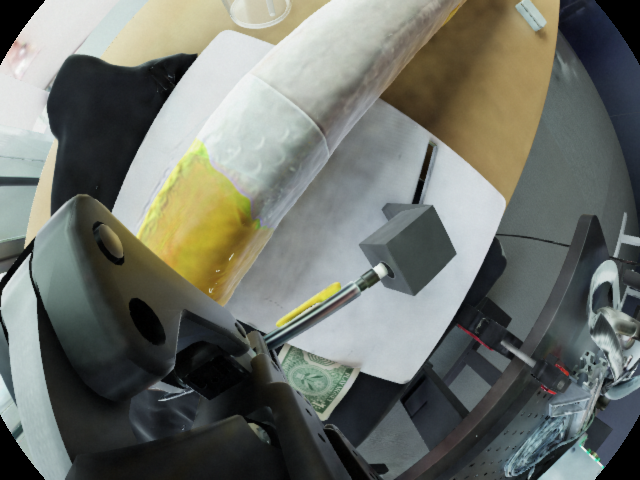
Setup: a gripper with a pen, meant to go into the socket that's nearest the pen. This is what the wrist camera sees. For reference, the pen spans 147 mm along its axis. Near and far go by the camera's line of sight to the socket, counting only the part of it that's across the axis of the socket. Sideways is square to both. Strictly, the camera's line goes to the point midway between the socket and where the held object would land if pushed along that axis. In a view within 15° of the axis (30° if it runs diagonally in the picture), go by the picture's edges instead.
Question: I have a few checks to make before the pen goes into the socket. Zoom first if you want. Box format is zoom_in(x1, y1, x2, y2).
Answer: zoom_in(320, 230, 420, 330)
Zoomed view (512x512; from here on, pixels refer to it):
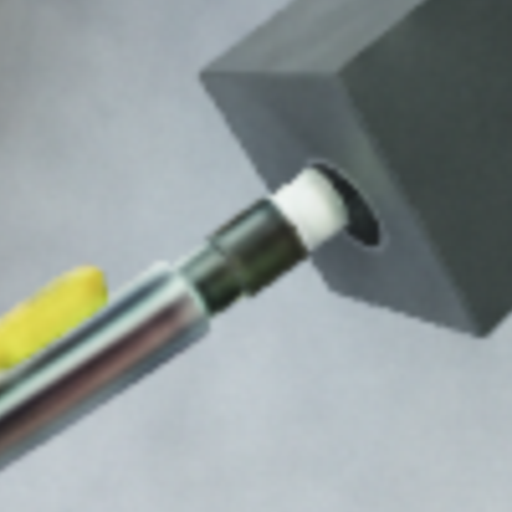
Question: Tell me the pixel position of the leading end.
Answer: [330, 194]
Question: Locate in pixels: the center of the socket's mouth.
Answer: [345, 205]
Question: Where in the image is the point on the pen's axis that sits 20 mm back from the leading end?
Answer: [154, 317]
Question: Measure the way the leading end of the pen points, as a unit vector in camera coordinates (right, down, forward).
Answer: [0.84, -0.54, 0.10]
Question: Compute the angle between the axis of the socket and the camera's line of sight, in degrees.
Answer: 69
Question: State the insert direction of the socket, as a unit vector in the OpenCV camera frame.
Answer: [0.80, -0.56, 0.22]
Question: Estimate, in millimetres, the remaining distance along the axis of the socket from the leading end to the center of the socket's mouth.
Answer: 1.8 mm
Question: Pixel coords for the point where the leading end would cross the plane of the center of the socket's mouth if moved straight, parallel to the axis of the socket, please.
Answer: [344, 183]
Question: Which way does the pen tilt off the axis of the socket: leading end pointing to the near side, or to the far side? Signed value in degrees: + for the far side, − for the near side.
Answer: -6
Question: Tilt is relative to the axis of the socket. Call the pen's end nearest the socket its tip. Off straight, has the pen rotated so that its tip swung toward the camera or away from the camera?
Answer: Toward the camera
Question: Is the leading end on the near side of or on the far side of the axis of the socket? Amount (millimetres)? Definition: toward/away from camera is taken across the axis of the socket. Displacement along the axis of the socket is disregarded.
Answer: 3.6 mm to the near side
